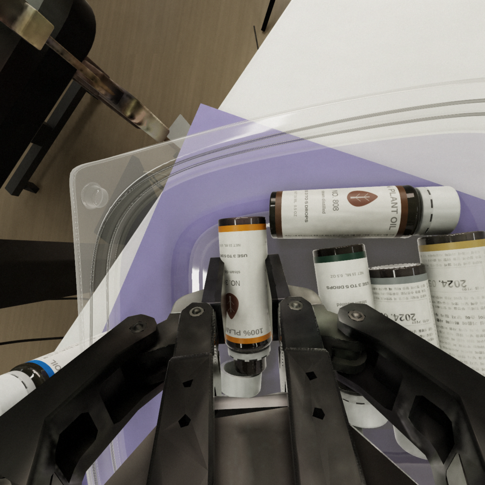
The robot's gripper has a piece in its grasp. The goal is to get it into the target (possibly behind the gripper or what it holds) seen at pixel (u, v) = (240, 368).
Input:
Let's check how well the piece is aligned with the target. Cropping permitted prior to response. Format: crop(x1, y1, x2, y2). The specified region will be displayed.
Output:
crop(150, 250, 330, 430)
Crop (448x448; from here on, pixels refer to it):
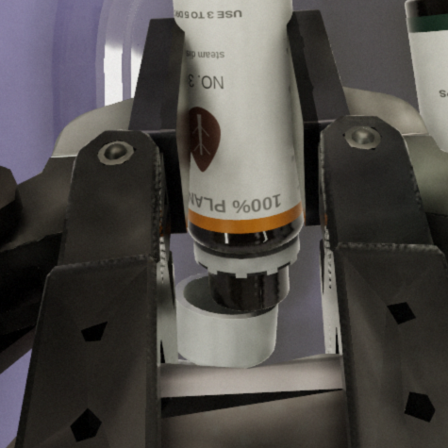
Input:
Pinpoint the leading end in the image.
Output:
[249, 290]
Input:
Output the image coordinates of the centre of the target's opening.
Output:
[226, 293]
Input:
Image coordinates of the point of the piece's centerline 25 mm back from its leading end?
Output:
[242, 170]
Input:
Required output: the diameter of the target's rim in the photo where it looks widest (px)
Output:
87
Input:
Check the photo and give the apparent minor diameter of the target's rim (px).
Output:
39
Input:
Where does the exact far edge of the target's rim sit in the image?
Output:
[228, 275]
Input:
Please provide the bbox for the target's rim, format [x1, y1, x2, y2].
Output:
[183, 275, 269, 314]
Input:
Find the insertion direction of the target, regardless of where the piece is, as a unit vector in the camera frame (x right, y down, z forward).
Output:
[-0.06, 1.00, -0.02]
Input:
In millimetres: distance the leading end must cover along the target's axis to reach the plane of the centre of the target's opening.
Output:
1.3 mm
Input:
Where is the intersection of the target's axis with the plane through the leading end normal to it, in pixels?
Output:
[226, 287]
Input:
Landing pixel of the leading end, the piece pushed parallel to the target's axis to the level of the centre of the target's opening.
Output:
[248, 296]
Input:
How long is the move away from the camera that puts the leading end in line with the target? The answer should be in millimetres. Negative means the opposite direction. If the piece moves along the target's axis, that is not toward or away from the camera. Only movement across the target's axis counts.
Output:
0.5
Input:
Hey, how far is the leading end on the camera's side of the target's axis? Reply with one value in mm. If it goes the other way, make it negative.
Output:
0.5
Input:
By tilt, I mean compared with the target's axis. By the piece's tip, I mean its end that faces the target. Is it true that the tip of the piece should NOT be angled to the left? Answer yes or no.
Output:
no
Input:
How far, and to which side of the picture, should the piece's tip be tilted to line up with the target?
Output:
7° to the left
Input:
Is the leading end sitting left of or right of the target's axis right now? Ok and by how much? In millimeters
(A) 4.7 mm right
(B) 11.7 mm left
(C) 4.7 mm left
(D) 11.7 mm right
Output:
A
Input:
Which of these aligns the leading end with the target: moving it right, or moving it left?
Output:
Left
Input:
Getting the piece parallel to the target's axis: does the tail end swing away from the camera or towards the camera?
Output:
Away
